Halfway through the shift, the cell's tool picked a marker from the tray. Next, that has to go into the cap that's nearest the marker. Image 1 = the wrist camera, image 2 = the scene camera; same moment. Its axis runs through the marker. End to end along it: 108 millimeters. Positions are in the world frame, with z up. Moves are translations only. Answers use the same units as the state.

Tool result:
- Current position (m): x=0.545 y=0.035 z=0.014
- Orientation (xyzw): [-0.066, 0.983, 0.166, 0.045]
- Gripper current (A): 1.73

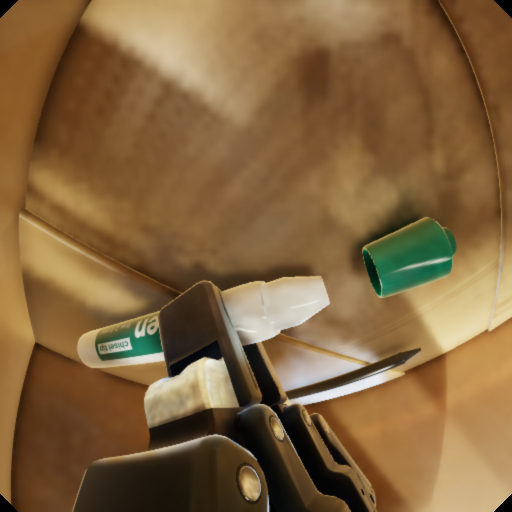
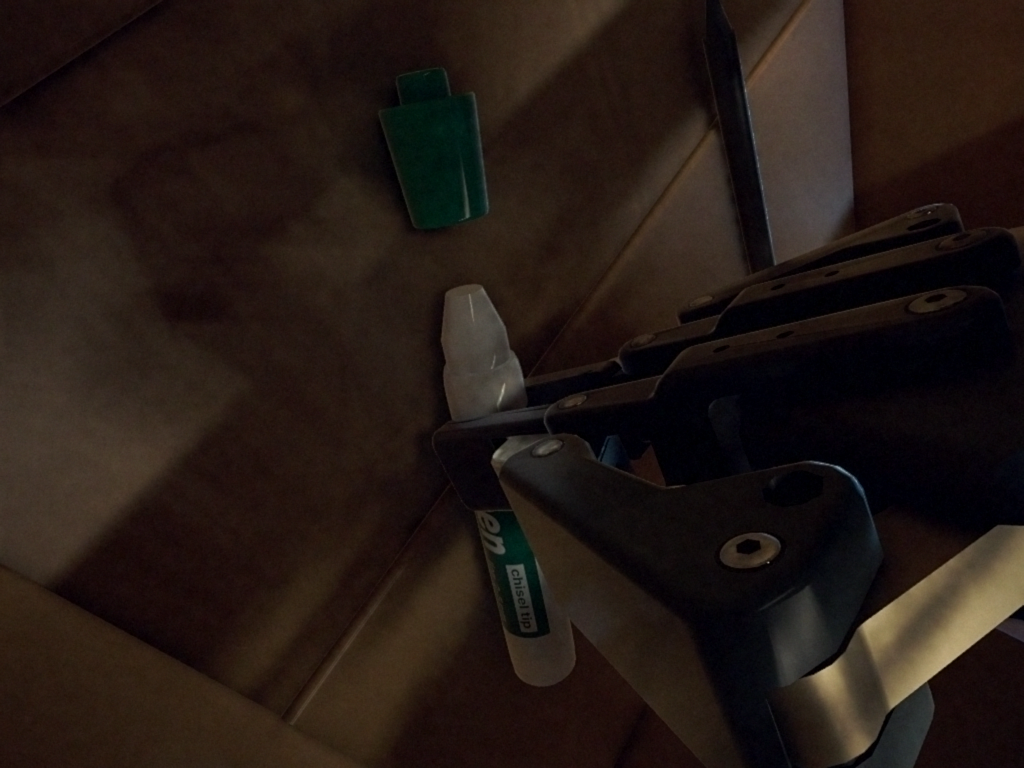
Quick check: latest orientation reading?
[-0.066, 0.983, 0.166, 0.045]
